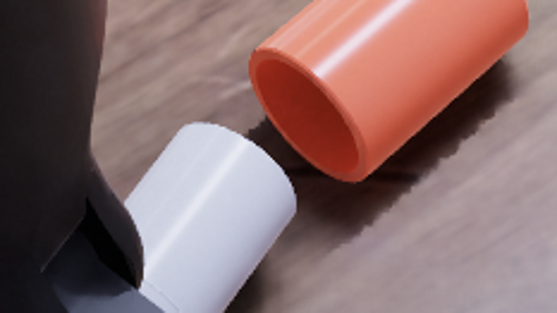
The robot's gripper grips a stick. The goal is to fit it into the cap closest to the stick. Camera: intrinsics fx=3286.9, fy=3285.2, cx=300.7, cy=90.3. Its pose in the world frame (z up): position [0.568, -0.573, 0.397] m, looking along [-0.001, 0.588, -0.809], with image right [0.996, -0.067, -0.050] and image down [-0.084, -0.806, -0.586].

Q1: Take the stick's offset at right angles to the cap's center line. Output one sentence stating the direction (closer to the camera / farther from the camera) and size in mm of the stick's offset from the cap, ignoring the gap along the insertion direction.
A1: The stick is 3 mm closer to the camera.
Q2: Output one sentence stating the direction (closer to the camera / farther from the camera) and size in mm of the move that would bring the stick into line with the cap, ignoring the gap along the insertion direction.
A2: Move it 3 mm farther from the camera.
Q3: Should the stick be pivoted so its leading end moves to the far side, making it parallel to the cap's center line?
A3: no
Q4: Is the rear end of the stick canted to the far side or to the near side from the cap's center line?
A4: near side
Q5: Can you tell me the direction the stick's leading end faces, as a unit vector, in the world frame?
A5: [0.57, 0.82, -0.03]
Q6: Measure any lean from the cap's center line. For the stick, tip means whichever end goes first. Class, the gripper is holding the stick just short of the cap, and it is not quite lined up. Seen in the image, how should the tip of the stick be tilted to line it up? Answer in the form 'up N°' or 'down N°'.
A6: down 11°
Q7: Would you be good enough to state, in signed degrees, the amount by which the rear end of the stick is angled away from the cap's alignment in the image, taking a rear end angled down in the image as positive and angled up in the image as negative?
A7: +11°
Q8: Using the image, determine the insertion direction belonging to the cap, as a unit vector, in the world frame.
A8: [0.75, 0.66, 0.00]
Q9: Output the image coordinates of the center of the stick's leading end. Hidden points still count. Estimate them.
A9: [236, 172]
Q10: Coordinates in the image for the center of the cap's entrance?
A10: [306, 116]
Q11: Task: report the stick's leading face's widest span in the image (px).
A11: 142 px
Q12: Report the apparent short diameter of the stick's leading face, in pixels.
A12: 68 px
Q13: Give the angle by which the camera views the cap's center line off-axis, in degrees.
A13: 67 degrees
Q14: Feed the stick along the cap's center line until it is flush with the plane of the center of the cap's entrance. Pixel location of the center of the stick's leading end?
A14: [310, 109]
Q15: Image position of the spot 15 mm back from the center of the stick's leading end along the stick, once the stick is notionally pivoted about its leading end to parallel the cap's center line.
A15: [162, 236]
